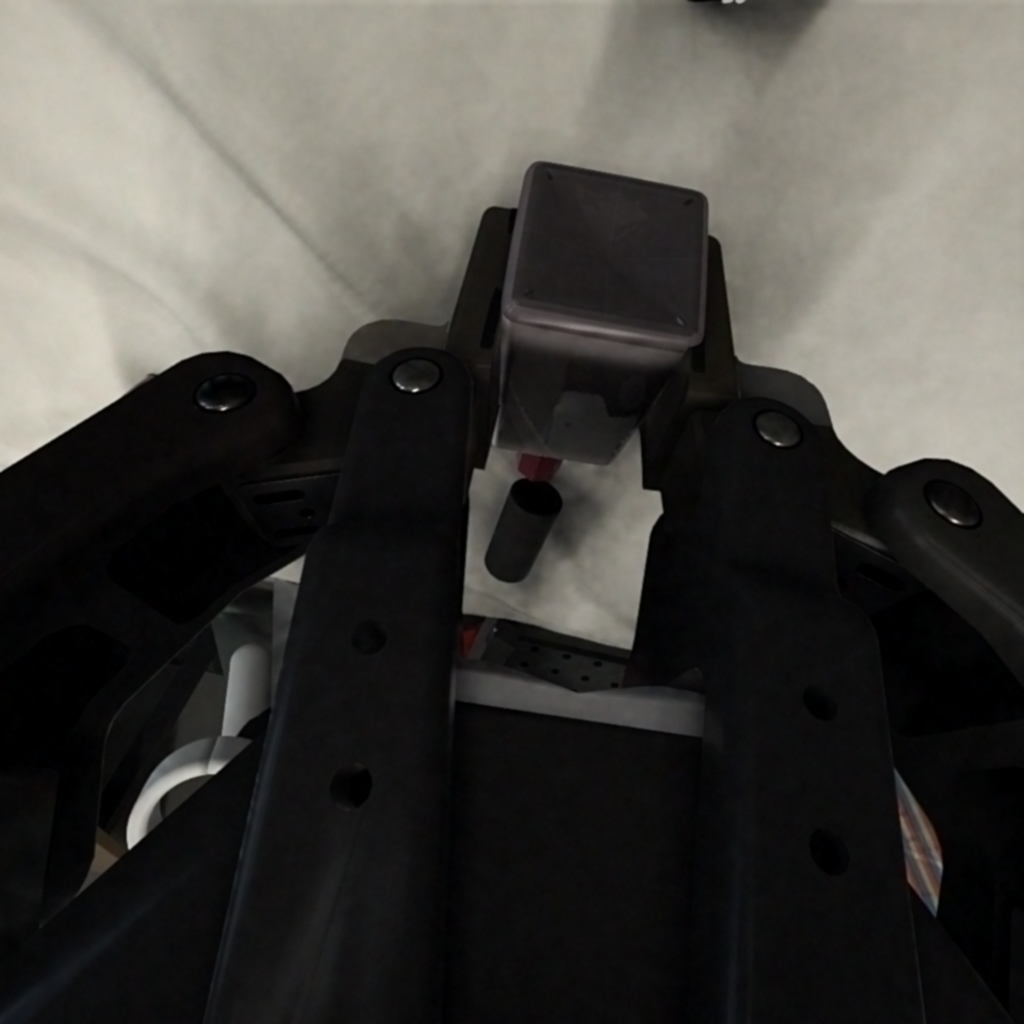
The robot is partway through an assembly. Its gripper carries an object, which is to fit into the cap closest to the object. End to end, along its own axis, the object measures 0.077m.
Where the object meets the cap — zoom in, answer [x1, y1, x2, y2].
[430, 290, 710, 570]
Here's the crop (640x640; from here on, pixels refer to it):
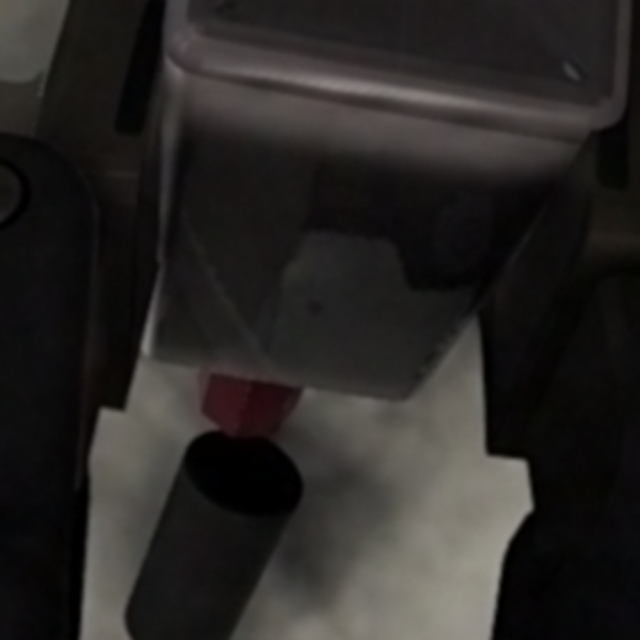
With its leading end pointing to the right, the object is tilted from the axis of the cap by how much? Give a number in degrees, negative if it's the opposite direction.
+1
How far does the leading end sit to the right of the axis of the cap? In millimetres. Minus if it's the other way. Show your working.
Leading end at (246,392), cap at (244,471)
Gap along the axis ≈ 13.0 mm
Pushed straight in, it lands at (216,464)
Its miss has a component of 28.5 px to the left
Scale that way ≈ 7.52 px/mm
Offset = 28.5 / 7.52 = 3.8 mm
Answer: -3.8
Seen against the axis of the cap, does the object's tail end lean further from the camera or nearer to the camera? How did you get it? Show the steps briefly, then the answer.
If it were straight, the object would be seen about 53° from end-on
It's seen about 23° from end-on
Its tail end leans 53 - 23 = 30° nearer to the camera, so its leading end points further from the camera
Answer: nearer
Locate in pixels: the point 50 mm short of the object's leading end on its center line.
(327,161)
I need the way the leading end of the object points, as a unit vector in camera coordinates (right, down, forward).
[-0.08, 0.28, 0.96]
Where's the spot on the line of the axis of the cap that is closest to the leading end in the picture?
(276,399)
